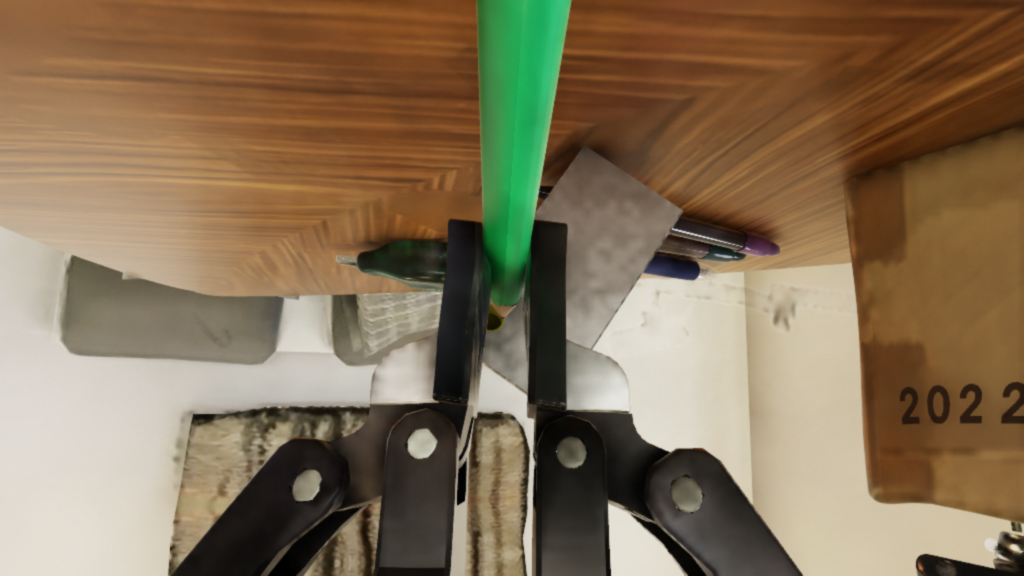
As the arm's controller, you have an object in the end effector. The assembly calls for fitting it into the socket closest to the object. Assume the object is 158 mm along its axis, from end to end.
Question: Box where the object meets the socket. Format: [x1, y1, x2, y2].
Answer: [450, 260, 550, 360]
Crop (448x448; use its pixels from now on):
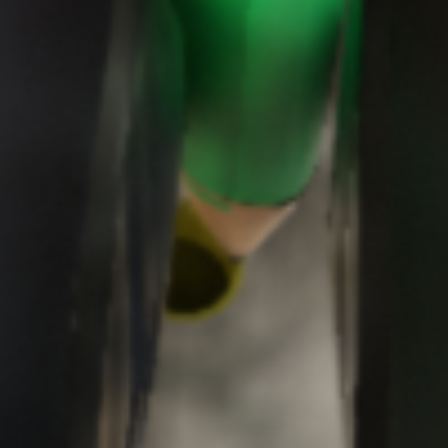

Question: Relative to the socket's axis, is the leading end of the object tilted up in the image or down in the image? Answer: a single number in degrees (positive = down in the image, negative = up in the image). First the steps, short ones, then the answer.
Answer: Leading end at (235, 261)
30 mm back along its center line: (247, 101)
If it were straight, that would be at (249, 192)
The difference has a component of 92.7 px up in the image
At about 18.83 px/mm, that's 92.7 / 18.83 = 4.9 mm
Its tail end leans asin(4.9 / 30) = 9° that way, so its leading end points down in the image
So: 9

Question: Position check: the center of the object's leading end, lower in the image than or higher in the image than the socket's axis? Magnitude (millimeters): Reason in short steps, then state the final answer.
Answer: Leading end at (235, 261), socket at (179, 259)
Gap along the axis ≈ 2.1 mm
Pushed straight in, it lands at (234, 264)
Its miss has a component of 5.1 px down in the image
Scale that way ≈ 15.18 px/mm
Offset = 5.1 / 15.18 = 0.3 mm
So: lower, 0.3 mm

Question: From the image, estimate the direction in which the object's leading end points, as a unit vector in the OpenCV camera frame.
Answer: [-0.04, 0.34, 0.94]

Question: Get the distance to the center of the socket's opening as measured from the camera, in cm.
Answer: 15.4 cm
